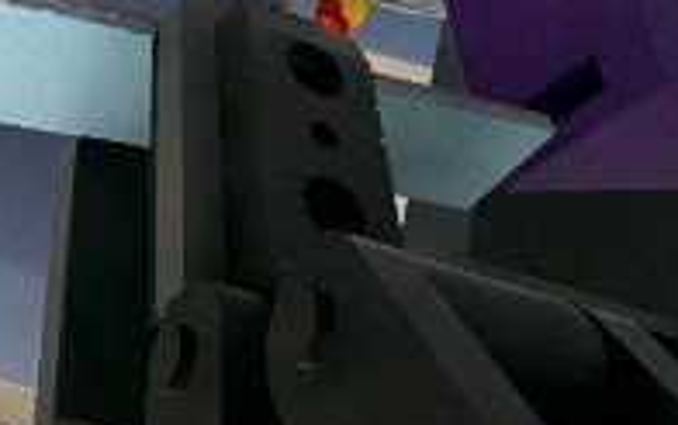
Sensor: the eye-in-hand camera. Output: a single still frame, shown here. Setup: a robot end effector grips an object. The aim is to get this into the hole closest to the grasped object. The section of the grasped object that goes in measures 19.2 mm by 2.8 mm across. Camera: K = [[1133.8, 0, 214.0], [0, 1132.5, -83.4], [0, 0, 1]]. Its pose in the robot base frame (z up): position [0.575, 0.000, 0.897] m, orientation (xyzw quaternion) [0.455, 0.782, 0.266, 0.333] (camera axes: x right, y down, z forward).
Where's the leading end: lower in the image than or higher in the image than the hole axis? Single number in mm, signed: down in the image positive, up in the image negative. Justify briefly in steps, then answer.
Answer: Leading end at (506, 163), hole at (552, 103)
Gap along the axis ≈ 8.9 mm
Pushed straight in, it lands at (560, 163)
Its miss has a component of 59.9 px down in the image
Scale that way ≈ 7.34 px/mm
Offset = 59.9 / 7.34 = 8.2 mm
Answer: 8.2

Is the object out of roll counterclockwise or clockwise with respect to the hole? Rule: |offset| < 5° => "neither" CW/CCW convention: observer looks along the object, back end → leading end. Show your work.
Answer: Across its leading end, its midline runs from (503, 155) to (510, 172)
Matched to the hole, that would run from (505, 154) to (508, 173)
So it's rolled about 12° counterclockwise
Answer: counterclockwise

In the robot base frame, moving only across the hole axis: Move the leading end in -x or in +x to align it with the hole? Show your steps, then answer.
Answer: Move down in the image ≈ -8.2 mm, along [0.39, 0.41, 0.83]
Move away from the camera ≈ 1.1 mm, along [0.92, -0.17, -0.35]
x: -8.2 × 0.39 + 1.1 × 0.92 = -2.2 mm
Answer: -x

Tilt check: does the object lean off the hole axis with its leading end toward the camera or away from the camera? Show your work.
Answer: If it were straight, the object would be seen about 53° from end-on
It's seen about 48° from end-on
Its back end leans 53 - 48 = 5° toward the camera, so its leading end points away from the camera
Answer: away

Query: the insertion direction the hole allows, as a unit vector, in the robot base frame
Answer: [0.00, 0.90, -0.44]

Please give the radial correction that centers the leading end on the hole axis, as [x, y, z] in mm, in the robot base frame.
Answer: [-2.2, -3.5, -7.1]

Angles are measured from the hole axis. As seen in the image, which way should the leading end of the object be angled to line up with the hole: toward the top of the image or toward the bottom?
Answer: top

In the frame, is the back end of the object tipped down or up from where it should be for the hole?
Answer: up

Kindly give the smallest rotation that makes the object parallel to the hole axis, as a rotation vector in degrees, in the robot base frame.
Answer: [-7, 4, 8]

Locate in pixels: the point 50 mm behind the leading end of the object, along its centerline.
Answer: (180, 93)

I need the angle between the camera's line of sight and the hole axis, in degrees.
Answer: 51°

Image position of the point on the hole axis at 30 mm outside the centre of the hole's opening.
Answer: (365, 99)

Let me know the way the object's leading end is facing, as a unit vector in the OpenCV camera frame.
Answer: [0.87, 0.26, 0.43]

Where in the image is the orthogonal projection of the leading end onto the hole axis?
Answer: (499, 102)
